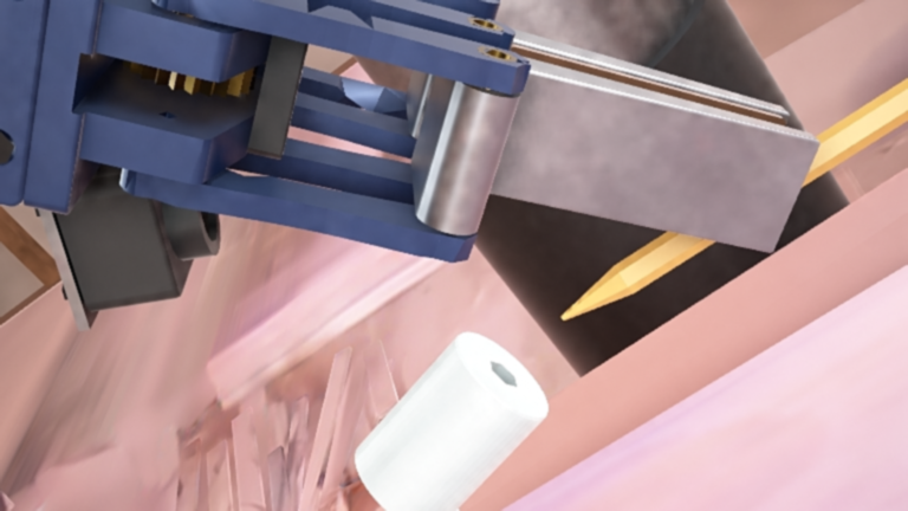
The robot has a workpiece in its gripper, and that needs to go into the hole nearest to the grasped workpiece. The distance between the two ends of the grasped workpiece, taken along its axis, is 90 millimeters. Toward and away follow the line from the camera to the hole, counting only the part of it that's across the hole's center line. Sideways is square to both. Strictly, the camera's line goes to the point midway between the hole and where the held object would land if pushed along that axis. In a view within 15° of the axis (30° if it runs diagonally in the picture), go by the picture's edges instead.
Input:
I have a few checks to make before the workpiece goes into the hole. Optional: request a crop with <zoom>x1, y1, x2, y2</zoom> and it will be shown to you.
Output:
<zoom>420, 100, 720, 400</zoom>
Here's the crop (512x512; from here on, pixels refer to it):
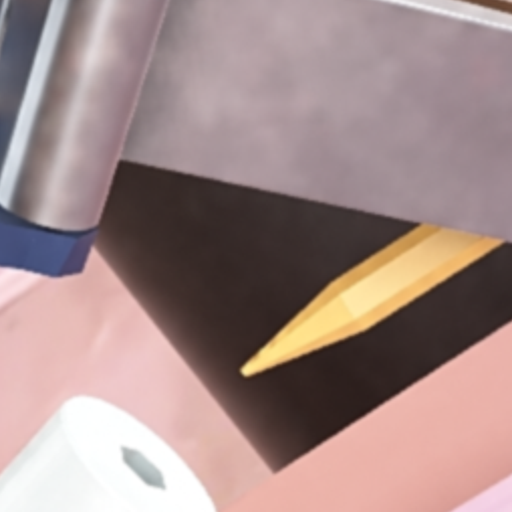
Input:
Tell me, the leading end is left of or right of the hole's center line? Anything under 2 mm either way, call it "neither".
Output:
neither
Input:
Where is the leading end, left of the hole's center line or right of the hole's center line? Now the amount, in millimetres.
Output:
1 mm right
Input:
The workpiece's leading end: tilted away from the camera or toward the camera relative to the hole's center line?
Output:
Toward
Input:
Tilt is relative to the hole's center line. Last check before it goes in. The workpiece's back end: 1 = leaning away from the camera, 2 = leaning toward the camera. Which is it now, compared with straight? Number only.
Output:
1
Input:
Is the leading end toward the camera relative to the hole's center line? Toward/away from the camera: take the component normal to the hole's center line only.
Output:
Yes
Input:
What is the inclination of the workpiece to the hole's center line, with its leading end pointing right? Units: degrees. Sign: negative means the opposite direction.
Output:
-14
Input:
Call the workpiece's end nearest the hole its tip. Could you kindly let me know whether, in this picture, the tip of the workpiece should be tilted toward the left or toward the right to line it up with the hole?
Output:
The tip should be tilted toward the right.
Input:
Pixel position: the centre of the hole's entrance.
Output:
(143, 467)
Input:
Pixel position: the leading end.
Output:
(243, 373)
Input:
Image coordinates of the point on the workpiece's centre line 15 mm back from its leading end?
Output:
(356, 300)
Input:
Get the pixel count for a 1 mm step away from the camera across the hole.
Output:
3.0
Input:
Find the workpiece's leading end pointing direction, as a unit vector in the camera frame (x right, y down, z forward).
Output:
[-0.82, 0.54, 0.20]
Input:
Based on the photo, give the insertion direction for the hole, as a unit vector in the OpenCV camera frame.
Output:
[-0.63, 0.72, 0.30]
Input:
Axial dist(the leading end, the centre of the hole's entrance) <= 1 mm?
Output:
No
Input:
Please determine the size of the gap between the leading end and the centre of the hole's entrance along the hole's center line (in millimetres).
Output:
17
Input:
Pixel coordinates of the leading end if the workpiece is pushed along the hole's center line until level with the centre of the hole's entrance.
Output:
(144, 479)
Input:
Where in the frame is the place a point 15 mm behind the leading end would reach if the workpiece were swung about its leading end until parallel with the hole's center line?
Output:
(332, 276)
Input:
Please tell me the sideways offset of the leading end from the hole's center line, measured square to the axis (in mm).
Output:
3
